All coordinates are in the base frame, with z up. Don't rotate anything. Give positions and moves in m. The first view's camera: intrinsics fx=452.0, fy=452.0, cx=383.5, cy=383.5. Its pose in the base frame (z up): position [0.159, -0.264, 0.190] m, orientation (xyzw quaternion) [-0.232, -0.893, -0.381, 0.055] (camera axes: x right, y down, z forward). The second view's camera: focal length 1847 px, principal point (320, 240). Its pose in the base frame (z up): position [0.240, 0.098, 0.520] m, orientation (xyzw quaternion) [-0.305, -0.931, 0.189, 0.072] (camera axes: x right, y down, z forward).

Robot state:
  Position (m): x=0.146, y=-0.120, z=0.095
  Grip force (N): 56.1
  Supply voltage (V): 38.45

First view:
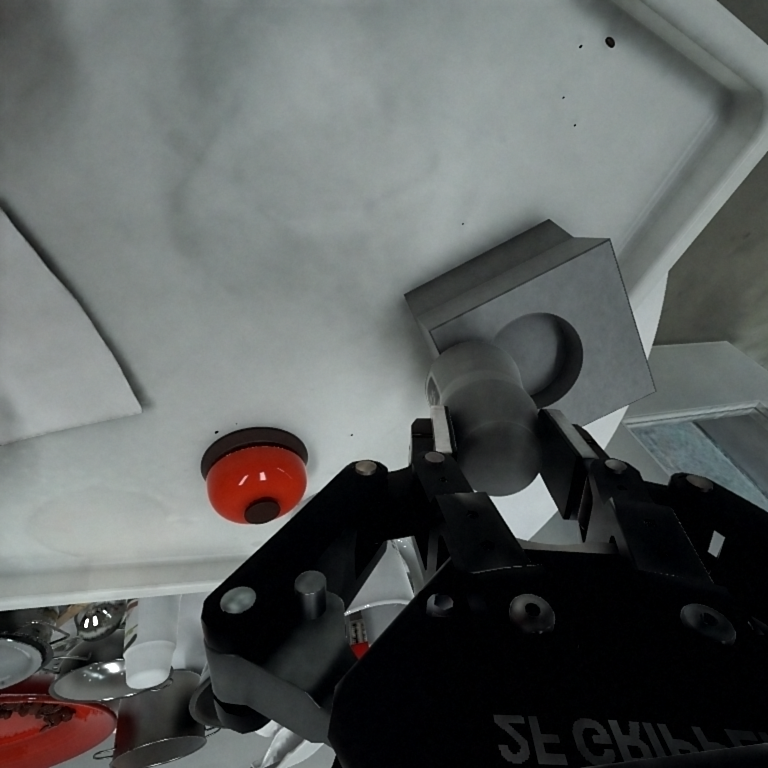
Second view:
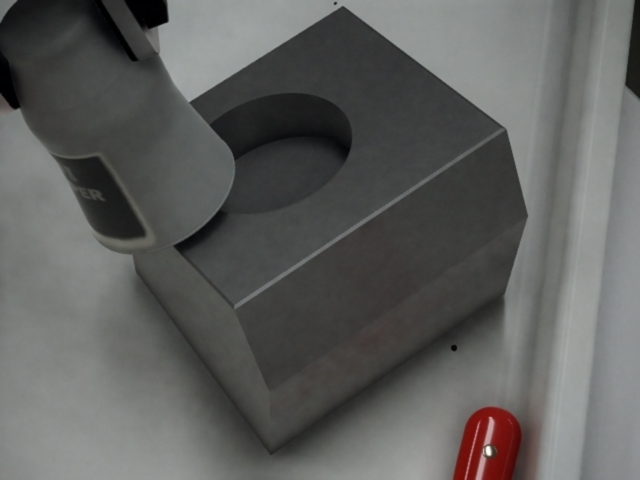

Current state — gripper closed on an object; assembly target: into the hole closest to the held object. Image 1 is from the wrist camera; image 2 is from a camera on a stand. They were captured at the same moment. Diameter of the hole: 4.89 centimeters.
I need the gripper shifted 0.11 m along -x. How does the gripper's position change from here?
x=-0.110, y=0.000, z=0.000
